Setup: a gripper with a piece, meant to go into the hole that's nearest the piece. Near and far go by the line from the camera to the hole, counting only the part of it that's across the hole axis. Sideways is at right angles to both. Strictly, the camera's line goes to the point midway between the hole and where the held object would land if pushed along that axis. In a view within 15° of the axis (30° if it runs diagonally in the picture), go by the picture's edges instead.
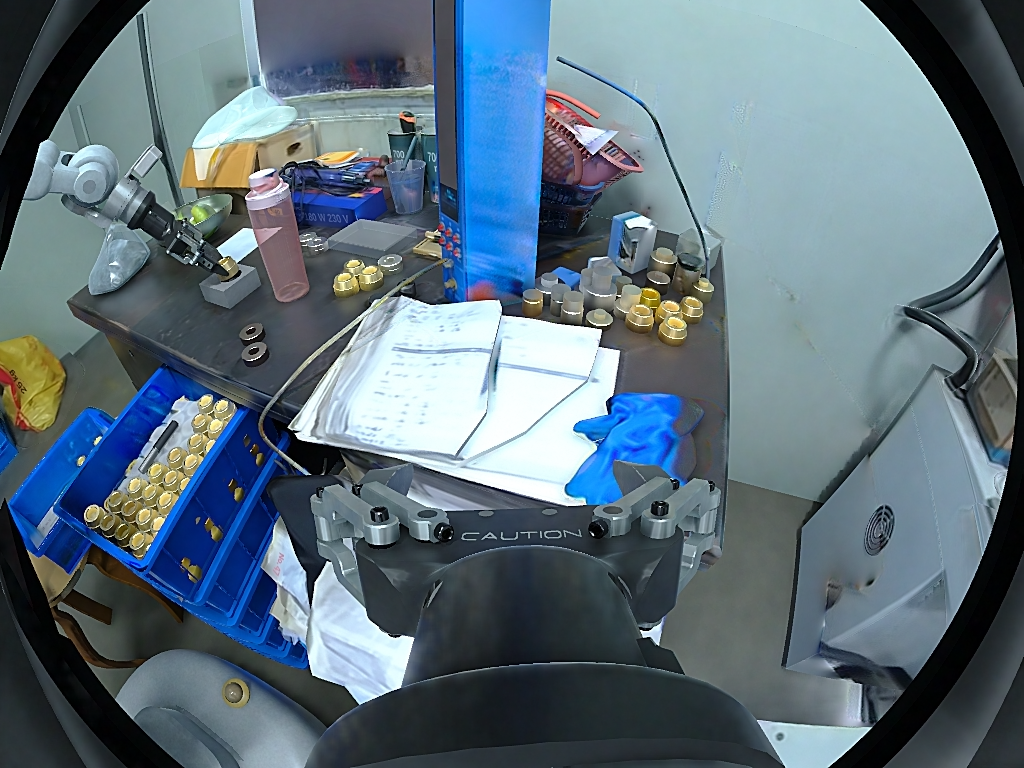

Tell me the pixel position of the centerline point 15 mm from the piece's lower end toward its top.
x=225, y=267

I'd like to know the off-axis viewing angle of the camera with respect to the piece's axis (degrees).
70

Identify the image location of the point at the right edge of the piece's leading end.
x=239, y=267

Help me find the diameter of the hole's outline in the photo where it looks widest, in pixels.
23

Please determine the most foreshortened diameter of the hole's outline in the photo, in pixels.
9

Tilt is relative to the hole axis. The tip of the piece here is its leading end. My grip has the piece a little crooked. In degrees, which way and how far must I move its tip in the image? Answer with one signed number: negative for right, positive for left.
9°

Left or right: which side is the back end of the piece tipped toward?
Left

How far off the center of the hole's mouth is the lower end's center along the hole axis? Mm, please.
5.4 mm

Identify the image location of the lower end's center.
x=229, y=273

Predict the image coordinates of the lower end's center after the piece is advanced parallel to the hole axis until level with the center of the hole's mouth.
x=230, y=276

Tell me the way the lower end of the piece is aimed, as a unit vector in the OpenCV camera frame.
[0.14, 0.67, 0.73]

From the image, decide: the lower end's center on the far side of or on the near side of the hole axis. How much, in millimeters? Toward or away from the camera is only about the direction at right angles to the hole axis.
Hard to tell from this view: probably between 9.0 mm to the near side and 10.0 mm to the far side. I'd look again from closer, or from another side.

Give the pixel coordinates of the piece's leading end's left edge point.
x=219, y=280

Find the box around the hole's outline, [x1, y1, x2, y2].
[220, 269, 241, 282]

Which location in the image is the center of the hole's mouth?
x=231, y=275
